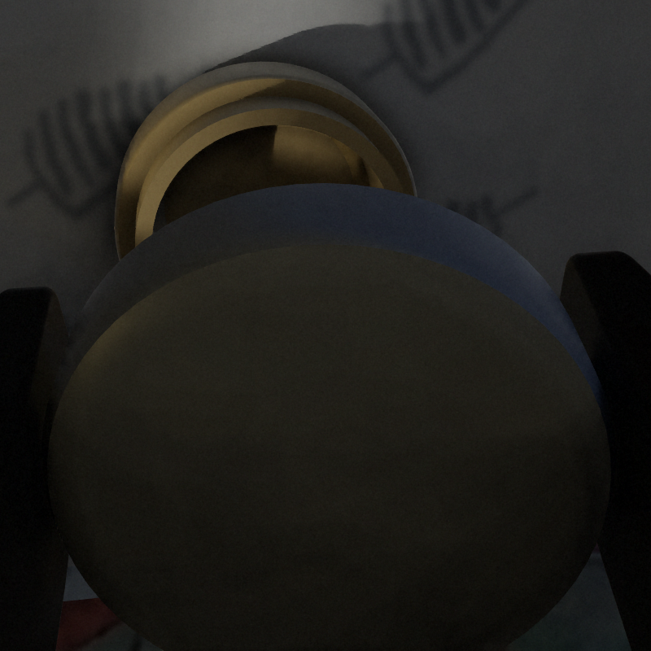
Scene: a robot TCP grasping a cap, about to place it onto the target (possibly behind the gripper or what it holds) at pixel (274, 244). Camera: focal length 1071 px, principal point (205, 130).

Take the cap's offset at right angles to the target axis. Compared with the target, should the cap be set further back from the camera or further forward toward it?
Further back

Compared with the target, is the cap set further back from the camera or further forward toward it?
Further forward

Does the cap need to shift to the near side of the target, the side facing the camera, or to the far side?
far

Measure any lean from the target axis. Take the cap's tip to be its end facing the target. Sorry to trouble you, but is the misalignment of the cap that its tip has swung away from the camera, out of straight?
No

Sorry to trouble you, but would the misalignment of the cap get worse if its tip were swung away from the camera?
No

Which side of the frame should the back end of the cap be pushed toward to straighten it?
Right

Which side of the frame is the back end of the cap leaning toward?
Left

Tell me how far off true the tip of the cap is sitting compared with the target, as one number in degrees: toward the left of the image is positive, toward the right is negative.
-9°

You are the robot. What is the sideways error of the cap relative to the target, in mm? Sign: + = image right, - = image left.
-1.0 mm

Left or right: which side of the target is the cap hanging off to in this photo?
left
